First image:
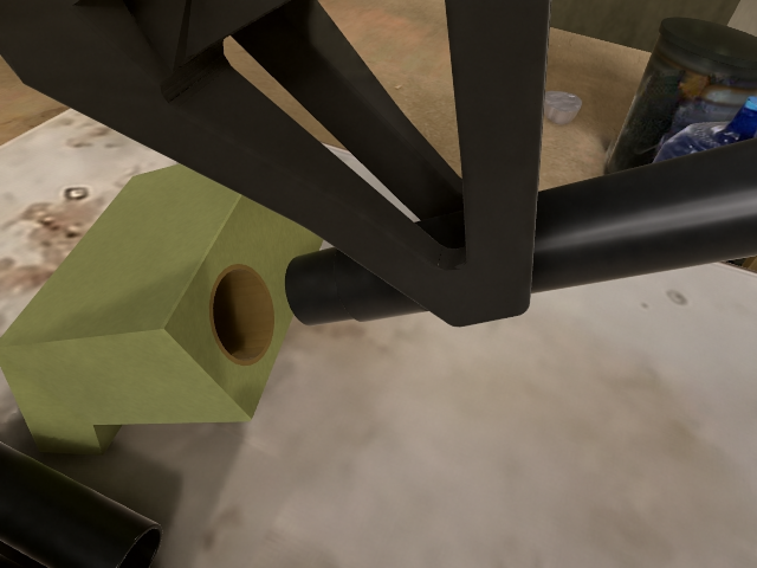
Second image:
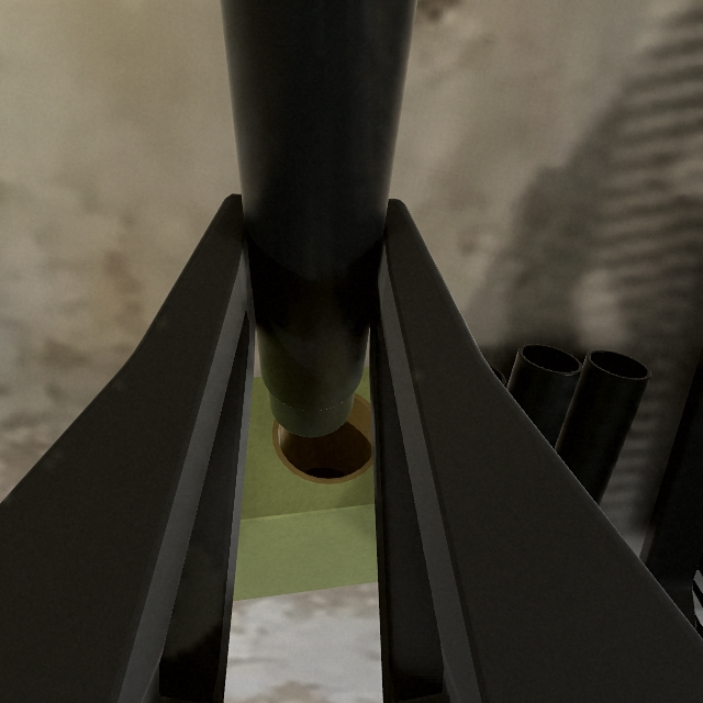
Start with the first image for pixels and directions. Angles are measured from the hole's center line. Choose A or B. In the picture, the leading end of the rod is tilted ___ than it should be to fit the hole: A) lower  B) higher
A

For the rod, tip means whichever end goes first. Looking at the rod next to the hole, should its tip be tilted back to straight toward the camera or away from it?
Its tip should be tilted back toward the camera.

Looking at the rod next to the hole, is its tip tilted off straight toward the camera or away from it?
Its tip is tilted off away from the camera.

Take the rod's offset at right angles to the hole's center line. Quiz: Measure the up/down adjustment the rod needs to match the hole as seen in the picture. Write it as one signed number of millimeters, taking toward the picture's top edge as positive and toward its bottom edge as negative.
-3.5 mm

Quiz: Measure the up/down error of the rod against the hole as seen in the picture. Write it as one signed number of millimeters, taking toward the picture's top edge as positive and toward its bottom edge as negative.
+3.5 mm

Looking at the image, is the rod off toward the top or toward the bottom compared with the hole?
It's off toward the top of the image.

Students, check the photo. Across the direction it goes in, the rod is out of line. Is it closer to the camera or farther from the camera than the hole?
Farther

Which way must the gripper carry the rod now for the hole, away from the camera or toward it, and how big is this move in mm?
Toward the camera, 1.9 mm.

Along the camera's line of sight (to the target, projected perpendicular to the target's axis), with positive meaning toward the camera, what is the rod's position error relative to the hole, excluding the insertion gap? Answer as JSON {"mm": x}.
{"mm": -1.9}
